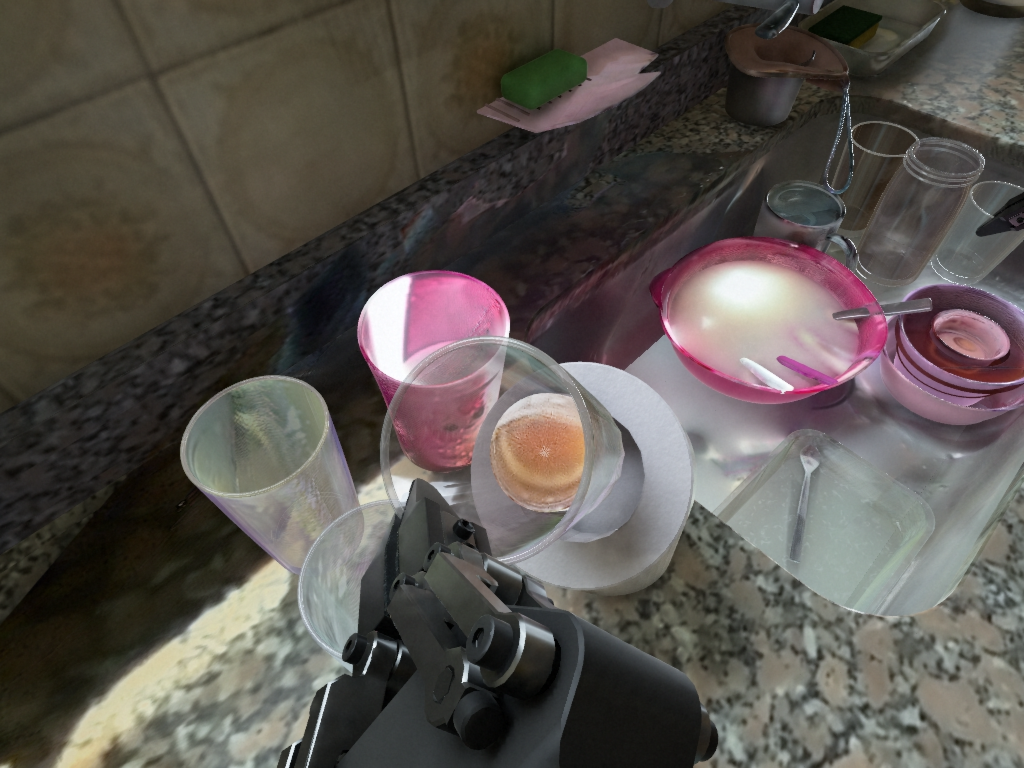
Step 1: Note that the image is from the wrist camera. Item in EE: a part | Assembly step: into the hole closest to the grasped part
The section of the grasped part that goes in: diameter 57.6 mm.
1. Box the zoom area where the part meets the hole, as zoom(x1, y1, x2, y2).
zoom(430, 280, 770, 620)
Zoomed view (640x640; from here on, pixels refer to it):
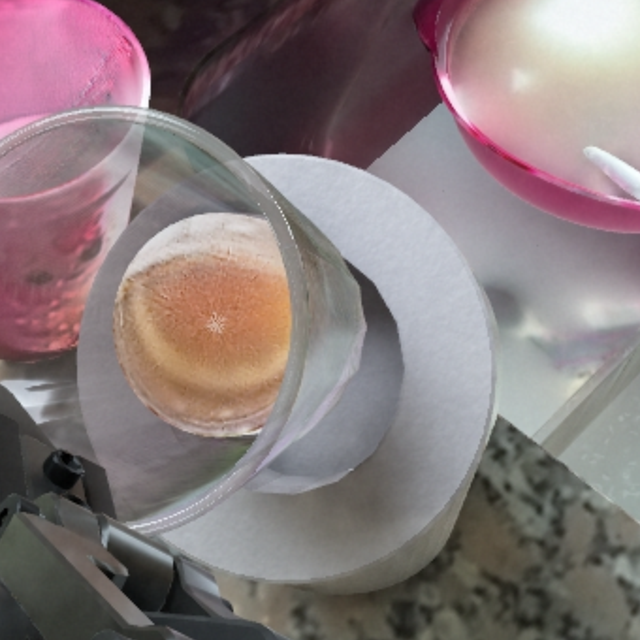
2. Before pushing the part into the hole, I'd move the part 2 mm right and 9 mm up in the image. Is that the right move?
Not yet. That move goes the wrong way. Swing the part's rear end 2° right, pivoting on its leading end. Move the part 2 mm right and 9 mm down in the image. Then slide it straight in.
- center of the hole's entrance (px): (274, 364)
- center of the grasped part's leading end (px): (255, 325)
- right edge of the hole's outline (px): (404, 364)
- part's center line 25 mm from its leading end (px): (222, 324)
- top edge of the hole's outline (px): (272, 236)
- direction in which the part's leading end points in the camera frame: [0.34, 0.11, 0.93]
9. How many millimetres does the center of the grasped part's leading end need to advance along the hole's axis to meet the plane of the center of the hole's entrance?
Hard to tell from nearly end-on: probably 0 to 29 mm. A look from the side would settle it.
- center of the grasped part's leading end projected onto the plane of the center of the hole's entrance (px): (267, 326)
